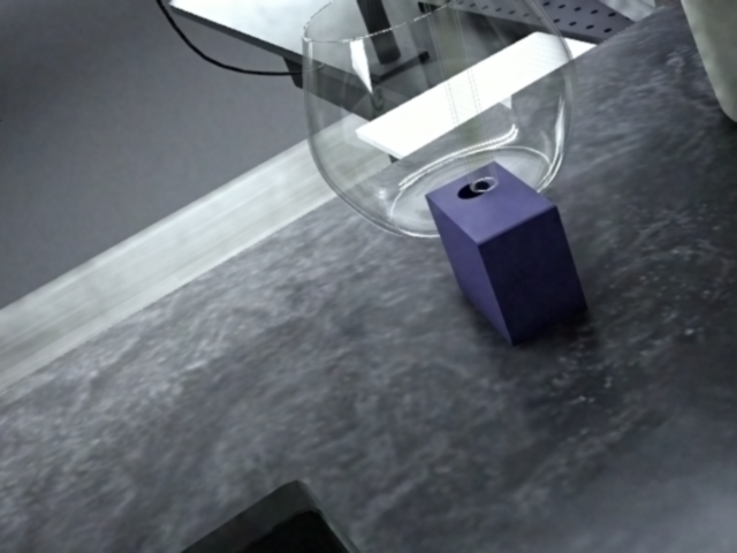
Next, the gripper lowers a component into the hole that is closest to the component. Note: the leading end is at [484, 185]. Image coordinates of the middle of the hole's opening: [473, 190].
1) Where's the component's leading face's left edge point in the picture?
[470, 189]
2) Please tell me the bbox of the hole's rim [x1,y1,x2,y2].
[457, 181, 489, 199]
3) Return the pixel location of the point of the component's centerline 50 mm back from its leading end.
[453, 57]
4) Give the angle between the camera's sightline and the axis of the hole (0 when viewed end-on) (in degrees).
64°
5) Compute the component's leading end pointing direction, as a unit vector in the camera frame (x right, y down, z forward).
[0.27, 0.81, 0.53]
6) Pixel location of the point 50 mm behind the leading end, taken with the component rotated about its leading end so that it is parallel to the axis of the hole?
[441, 58]
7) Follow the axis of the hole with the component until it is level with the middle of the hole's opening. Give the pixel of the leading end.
[485, 188]
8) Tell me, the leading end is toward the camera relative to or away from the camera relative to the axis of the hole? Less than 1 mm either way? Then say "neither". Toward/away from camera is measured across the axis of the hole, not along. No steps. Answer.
toward
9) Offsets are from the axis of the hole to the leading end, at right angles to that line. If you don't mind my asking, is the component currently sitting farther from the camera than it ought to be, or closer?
closer
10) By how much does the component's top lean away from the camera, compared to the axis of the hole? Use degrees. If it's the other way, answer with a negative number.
-3
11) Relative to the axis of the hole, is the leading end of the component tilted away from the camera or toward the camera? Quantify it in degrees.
away, 3°
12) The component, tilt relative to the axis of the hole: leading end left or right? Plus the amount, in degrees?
left, 4°
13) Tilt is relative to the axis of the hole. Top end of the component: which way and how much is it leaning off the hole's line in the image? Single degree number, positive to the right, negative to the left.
4°
